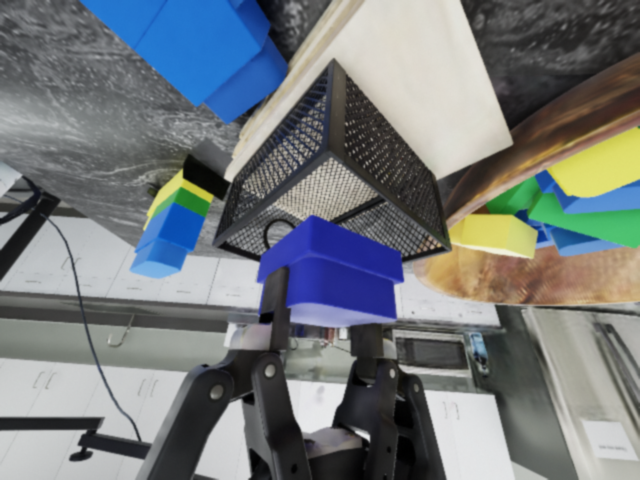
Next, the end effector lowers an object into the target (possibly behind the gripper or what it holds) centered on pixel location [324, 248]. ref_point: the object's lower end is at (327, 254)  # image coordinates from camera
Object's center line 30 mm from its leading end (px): (324, 302)
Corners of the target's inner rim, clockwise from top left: (216, 247), (331, 156), (448, 250), (322, 282)
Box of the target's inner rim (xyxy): [216, 156, 448, 282]
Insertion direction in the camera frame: [0.07, -0.88, 0.47]
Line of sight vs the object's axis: 66 deg
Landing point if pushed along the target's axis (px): (327, 253)
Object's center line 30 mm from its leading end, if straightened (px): (324, 302)
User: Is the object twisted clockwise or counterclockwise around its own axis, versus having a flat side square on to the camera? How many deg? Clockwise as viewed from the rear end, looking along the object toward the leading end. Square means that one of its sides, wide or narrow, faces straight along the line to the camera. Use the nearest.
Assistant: Clockwise, 35 deg
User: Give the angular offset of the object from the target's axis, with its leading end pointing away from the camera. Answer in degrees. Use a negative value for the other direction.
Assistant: 0
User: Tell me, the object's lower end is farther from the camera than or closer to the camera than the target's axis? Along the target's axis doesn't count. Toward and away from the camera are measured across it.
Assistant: Farther
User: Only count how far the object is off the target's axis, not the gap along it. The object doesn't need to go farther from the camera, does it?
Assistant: No, it doesn't.
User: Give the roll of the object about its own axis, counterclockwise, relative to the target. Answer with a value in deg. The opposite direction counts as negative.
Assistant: 8
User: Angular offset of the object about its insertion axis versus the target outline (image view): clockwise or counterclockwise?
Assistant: counterclockwise
